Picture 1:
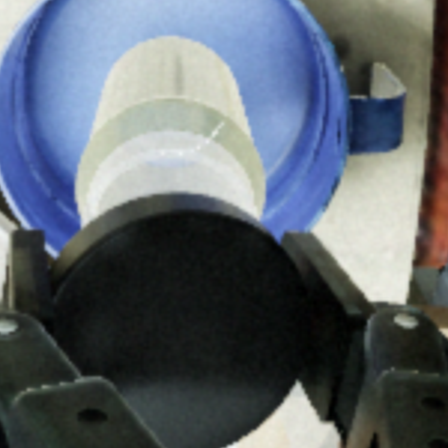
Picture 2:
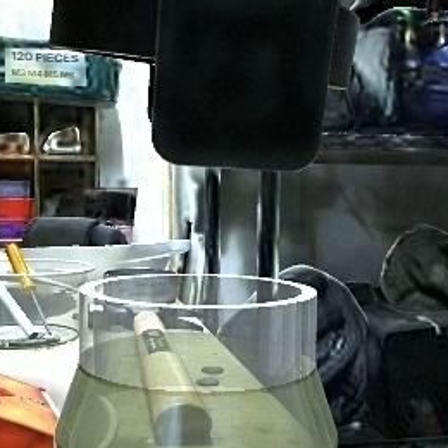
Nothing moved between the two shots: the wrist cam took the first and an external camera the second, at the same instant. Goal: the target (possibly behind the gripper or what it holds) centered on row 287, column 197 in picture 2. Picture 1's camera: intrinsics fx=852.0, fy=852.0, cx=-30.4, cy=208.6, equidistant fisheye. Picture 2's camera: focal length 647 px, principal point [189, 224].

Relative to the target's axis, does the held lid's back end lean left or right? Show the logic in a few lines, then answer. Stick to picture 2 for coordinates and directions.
Leading end at [198, 68]
10 mm back along its center line: [207, 7]
If it were straight, that would be at [199, 8]
The difference has a component of 7.7 px right
At about 5.98 px/mm, that's 7.7 / 5.98 = 1.3 mm
Its back end leans asin(1.3 / 10) = 7° that way, so its leading end points left
Answer: Right

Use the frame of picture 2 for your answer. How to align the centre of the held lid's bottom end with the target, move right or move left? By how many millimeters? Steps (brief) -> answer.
Leading end at [198, 68], target at [197, 287]
Gap along the axis ≈ 37.3 mm
Pushed straight on, it lands at [195, 288]
Its miss has a component of 2.4 px left
Scale that way ≈ 5.82 px/mm
Offset = 2.4 / 5.82 = 0.4 mm
Answer: Right, 0.4 mm

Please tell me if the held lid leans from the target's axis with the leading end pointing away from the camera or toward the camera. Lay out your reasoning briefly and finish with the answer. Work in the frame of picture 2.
If it were straight, the held lid would be seen about 101° from end-on
It's seen about 91° from end-on
Its back end leans 101 - 91 = 10° toward the camera, so its leading end points away from the camera
Answer: Away

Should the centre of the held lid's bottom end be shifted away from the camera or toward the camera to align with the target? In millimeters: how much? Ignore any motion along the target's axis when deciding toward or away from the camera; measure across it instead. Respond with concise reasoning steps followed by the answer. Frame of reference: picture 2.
Picture 2: leading end at [198, 68], target at [197, 287]
Picture 1: leading end at [168, 319], target at [170, 232]
Let g be the gap along the axis, d the offset away from picture 2's camera, and s the offset to the right in picture 2
s ≈ -0.4 mm
In picture 2 it looks 36.9 mm out along the axis: 0.99 g + 0.14 d = 36.9
In picture 1 it looks 0.0 mm across the axis (right is positive): -0.98 d + 0.17 s = 0.0
Solving: g = 37.3 mm, d = -0.1 mm
Answer: Away, 0.1 mm
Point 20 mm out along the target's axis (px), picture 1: [169, 274]
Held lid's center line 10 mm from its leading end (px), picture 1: [178, 343]
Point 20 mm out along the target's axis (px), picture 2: [199, 171]
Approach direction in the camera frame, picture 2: [-0.01, 1.00, 0.04]
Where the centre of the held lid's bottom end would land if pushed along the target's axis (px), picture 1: [170, 234]

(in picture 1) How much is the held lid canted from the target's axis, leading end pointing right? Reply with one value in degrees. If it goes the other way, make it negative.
-11

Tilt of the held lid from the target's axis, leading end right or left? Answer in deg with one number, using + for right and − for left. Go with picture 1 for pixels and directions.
-11
